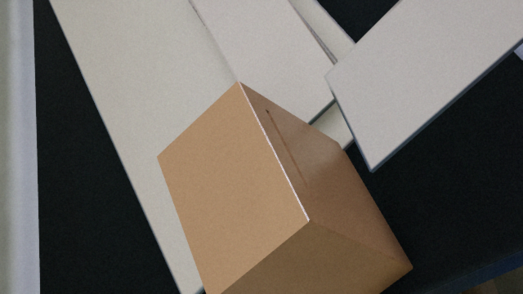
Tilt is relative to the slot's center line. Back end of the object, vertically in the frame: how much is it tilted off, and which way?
2°, up
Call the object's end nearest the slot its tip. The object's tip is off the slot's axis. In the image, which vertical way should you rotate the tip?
Up
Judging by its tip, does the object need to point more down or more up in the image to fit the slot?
up
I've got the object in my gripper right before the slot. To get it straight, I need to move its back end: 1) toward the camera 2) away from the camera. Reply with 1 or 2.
2
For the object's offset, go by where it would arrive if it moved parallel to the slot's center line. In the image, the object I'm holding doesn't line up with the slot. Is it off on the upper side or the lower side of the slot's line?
lower
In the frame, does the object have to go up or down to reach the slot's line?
It has to go up in the frame.
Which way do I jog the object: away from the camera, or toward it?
toward
